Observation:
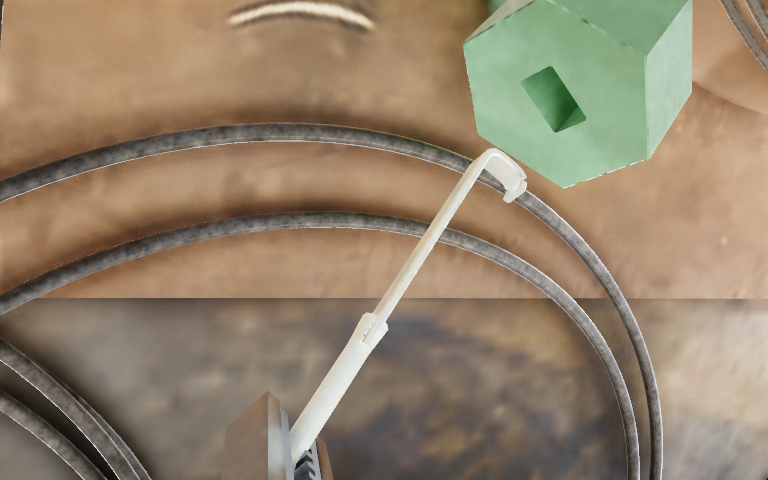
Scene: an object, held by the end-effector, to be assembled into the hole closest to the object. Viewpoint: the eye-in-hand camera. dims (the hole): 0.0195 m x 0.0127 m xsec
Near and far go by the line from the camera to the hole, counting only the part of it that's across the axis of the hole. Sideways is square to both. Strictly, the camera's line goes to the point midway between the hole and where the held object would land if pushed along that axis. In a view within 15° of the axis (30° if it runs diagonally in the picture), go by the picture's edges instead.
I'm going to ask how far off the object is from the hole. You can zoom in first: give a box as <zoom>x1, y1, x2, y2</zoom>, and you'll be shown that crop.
<zoom>310, 0, 650, 340</zoom>
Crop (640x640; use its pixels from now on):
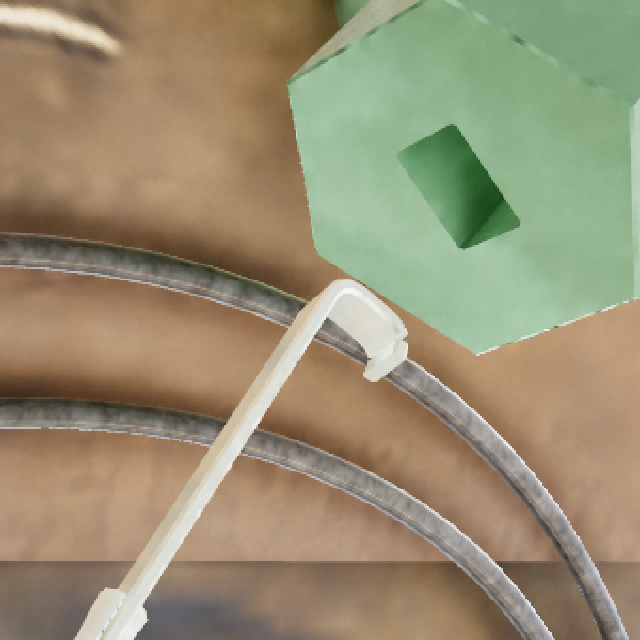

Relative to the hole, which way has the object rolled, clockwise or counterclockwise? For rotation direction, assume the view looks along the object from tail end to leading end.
Counterclockwise

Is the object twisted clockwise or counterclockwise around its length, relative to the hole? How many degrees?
Counterclockwise, 13°

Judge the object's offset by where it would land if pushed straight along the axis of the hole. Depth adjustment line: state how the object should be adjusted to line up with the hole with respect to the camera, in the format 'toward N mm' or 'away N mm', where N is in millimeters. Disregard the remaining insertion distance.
toward 2 mm

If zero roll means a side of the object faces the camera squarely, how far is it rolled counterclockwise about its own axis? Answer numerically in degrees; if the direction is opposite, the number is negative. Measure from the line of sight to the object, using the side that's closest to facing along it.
-13

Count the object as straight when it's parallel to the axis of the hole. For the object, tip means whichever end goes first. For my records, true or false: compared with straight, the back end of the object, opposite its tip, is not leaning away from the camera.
False

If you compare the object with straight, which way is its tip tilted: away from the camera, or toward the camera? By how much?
Toward the camera, 3 degrees

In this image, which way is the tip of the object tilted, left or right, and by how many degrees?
Left, 6 degrees

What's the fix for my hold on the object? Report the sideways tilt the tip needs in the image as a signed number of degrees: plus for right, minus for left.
6°

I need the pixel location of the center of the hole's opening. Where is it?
(457,188)

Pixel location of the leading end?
(366,311)

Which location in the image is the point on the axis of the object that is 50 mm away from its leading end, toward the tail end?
(211,561)

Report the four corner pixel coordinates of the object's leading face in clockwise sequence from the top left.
(319,297), (349,271), (413,325), (381,350)

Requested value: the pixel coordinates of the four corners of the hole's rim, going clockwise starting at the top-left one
(393,153), (454,122), (522,225), (460,251)

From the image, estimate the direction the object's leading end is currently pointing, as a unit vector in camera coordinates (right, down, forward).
[0.48, -0.69, 0.55]

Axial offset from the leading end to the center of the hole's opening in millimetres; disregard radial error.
32 mm

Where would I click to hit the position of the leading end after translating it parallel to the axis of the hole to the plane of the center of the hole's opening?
(456,200)

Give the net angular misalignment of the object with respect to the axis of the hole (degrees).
7°
